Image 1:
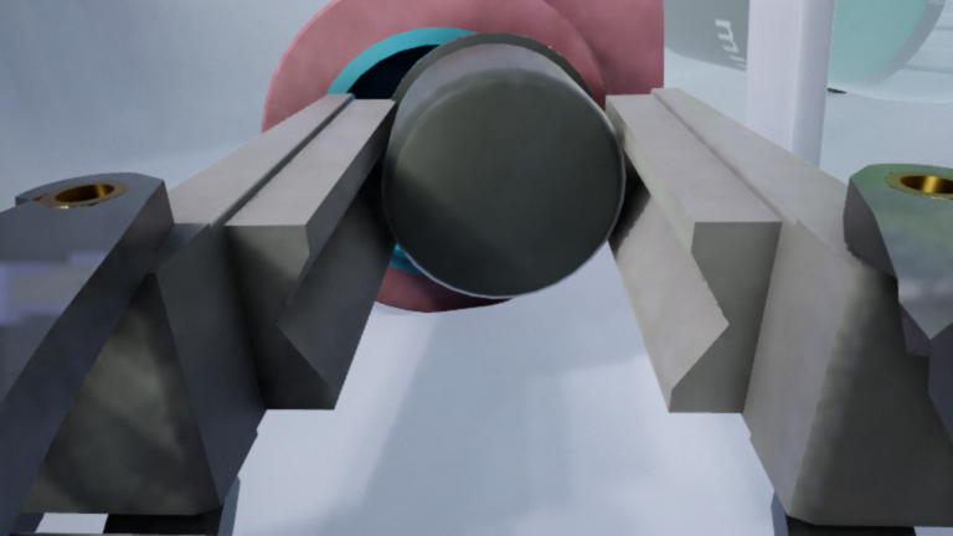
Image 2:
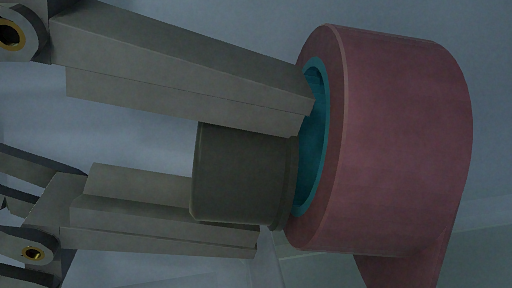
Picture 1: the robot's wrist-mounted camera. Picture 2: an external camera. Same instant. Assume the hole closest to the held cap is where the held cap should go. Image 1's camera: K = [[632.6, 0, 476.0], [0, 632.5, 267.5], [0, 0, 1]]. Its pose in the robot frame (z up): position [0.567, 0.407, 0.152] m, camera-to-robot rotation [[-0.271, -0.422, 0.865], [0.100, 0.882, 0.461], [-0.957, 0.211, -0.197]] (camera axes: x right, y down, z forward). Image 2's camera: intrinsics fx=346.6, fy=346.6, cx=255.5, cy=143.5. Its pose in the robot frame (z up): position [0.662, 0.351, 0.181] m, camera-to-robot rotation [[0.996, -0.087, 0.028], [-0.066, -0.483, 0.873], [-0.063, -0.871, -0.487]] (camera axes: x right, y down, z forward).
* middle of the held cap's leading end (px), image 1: (491, 145)
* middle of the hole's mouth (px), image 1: (442, 163)
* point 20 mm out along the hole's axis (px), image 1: (442, 202)
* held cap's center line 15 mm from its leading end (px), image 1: (499, 172)
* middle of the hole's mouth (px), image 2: (301, 136)
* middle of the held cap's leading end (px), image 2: (281, 167)
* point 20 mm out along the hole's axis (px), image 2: (235, 129)
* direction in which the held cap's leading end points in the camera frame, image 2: [0.99, 0.10, 0.13]
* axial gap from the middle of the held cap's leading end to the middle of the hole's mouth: 5 mm
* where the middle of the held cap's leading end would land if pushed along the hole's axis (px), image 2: (296, 169)
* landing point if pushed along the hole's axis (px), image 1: (489, 137)
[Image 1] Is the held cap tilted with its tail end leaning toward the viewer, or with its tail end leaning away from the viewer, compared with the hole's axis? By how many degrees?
0 degrees
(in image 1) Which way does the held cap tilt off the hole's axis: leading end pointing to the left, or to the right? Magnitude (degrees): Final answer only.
0 degrees
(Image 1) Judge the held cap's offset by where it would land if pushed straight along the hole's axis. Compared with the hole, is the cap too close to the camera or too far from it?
Too close
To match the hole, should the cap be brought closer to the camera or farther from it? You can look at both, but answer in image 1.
Farther
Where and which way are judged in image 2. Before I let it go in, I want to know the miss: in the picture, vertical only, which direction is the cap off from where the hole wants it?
Down
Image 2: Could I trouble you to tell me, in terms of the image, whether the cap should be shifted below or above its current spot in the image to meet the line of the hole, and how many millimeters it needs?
Above, 10 mm
